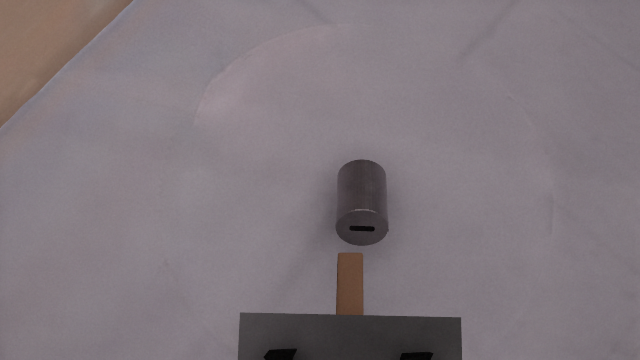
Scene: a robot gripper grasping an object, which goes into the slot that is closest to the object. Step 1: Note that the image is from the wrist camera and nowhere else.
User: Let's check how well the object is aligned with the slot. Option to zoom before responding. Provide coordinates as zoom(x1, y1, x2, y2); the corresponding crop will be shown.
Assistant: zoom(310, 180, 460, 330)
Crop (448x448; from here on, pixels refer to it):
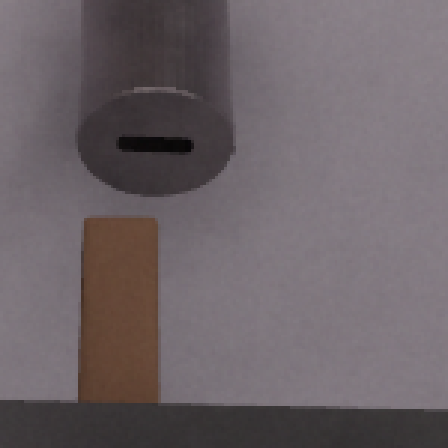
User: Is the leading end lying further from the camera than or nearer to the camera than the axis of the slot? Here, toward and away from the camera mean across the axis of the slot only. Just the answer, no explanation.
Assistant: nearer
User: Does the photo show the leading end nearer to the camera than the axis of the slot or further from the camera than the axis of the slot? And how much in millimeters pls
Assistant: nearer, 5.6 mm
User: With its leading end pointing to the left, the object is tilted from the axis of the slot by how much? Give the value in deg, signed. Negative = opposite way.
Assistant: 0
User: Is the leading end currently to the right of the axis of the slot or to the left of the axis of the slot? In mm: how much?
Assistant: left, 4.0 mm
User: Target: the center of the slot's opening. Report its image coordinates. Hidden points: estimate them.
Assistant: x=155, y=145
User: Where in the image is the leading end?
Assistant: x=120, y=219
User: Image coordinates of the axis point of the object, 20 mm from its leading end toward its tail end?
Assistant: x=118, y=368
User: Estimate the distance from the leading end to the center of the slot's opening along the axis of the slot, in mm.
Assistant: 16.4 mm
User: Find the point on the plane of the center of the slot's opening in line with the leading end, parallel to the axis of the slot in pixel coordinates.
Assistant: x=122, y=112
